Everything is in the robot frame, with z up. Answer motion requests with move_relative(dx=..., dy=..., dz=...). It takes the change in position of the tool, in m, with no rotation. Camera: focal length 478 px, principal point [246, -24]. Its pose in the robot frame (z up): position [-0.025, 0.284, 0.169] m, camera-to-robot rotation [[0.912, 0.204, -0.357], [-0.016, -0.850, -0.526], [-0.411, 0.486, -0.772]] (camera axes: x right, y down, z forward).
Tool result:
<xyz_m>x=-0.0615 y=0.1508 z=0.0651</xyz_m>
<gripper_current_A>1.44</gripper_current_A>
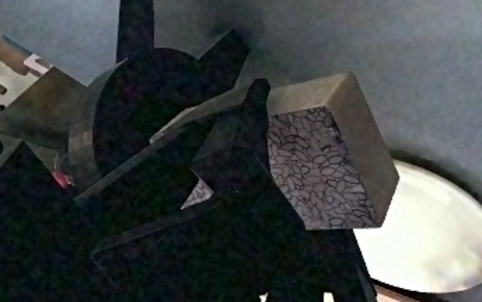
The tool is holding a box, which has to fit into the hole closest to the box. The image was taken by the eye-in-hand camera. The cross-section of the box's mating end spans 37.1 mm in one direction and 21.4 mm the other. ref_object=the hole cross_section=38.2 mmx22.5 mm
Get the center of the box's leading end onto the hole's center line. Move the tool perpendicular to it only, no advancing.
move_relative(dx=-0.0052, dy=0.0061, dz=-0.0115)
